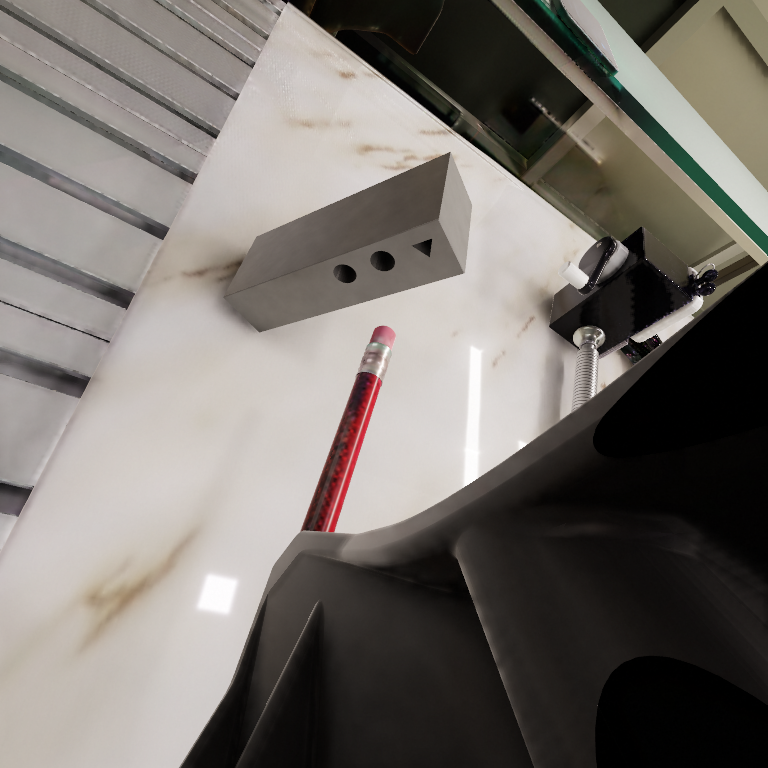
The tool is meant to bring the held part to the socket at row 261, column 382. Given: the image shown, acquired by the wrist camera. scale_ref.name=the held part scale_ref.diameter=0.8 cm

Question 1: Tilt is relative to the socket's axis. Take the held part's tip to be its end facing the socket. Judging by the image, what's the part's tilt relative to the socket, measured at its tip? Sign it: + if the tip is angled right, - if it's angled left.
4°
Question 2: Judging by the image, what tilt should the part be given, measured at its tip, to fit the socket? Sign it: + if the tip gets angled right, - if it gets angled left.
-4°
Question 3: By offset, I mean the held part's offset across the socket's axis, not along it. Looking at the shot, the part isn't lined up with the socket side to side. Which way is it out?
Right
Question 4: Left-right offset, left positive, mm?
-6.6 mm
